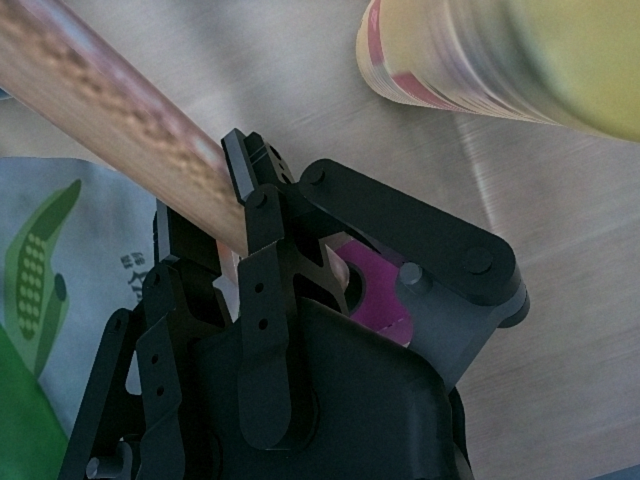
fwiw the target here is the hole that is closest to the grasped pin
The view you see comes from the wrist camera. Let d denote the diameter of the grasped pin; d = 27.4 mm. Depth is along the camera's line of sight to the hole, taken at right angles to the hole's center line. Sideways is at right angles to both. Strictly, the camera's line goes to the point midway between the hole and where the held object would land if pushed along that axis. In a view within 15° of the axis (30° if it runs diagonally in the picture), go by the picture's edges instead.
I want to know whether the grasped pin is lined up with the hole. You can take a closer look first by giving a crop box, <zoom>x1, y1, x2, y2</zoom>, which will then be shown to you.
<zoom>180, 110, 400, 330</zoom>
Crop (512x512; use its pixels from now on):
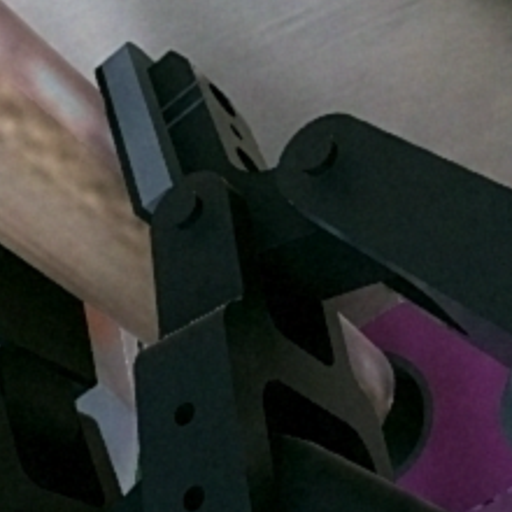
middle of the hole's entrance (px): [362, 419]
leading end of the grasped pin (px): [341, 403]
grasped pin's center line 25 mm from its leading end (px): [271, 346]
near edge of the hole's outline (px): [409, 455]
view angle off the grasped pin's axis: 44°
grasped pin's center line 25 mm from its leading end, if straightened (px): [283, 357]

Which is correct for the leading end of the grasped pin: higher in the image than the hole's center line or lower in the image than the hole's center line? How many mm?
0 mm

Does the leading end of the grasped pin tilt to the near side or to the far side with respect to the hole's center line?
near side

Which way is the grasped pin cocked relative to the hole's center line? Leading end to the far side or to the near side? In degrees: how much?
10° to the near side

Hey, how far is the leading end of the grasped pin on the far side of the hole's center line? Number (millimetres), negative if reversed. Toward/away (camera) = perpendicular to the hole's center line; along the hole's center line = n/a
1
